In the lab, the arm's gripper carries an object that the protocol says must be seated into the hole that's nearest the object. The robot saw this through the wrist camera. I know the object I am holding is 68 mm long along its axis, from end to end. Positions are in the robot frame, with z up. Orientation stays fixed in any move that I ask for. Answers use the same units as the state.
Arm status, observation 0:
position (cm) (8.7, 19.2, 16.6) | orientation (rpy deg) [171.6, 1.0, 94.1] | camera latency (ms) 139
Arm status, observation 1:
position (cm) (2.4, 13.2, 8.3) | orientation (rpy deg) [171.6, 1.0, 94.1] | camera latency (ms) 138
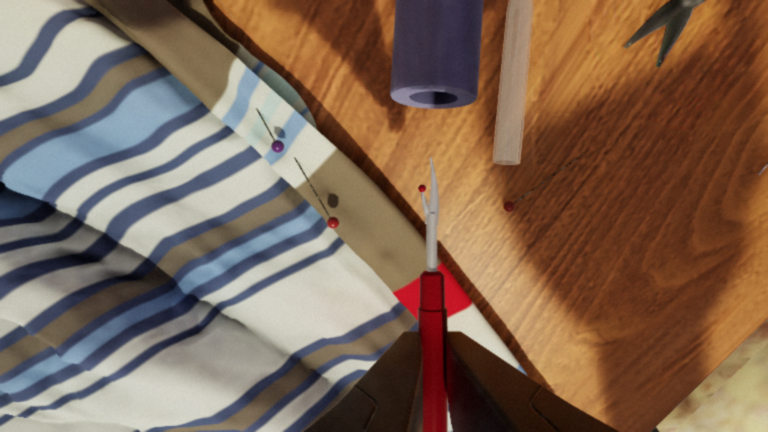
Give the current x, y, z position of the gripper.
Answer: (2.4, 13.2, 8.3)
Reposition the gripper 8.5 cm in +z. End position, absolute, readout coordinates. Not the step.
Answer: (2.4, 13.2, 16.8)
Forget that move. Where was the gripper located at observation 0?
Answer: (8.7, 19.2, 16.6)
